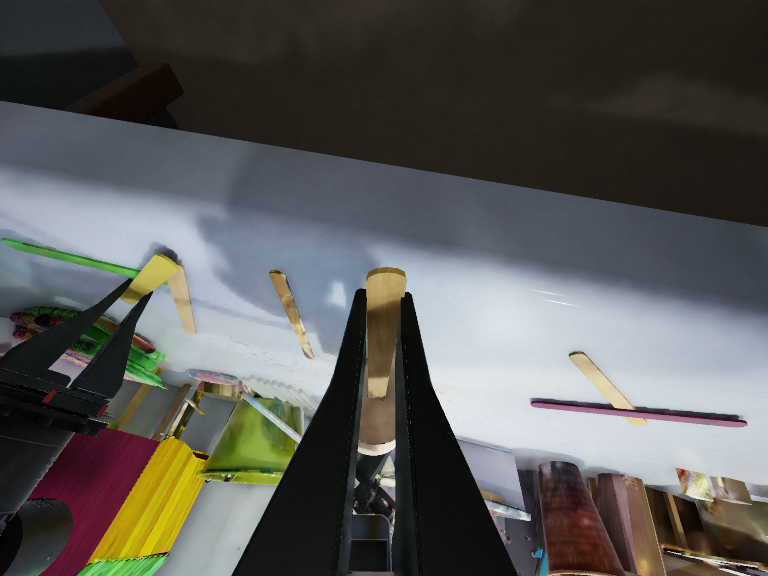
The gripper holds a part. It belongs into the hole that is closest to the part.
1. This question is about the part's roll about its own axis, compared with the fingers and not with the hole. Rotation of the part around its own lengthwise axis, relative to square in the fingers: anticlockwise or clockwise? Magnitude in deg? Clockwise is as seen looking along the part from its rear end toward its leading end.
2° anticlockwise
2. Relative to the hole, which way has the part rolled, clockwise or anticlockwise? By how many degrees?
15° anticlockwise
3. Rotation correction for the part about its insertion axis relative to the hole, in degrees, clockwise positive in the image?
+15
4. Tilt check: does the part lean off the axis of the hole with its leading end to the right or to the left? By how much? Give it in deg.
1° right
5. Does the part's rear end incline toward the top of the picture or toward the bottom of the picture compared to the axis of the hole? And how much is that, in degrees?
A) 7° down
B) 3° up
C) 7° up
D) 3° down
D
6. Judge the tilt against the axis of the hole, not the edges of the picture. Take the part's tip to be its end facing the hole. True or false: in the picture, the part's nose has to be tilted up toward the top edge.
False
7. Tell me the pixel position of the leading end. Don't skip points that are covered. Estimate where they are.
[376, 395]
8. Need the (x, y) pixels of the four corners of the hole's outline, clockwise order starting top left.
[368, 392], [385, 397], [384, 401], [367, 396]
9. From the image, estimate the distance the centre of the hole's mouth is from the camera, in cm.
21.0 cm
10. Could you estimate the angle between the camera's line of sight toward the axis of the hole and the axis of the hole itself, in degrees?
15
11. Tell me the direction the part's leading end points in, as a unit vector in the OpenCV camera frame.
[-0.04, 0.53, 0.84]
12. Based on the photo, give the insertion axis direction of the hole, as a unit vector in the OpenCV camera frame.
[-0.05, 0.57, 0.82]
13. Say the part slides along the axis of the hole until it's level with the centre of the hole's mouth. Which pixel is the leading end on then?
[376, 397]
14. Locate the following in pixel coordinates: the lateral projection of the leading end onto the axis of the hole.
[376, 394]
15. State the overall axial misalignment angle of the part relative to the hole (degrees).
3
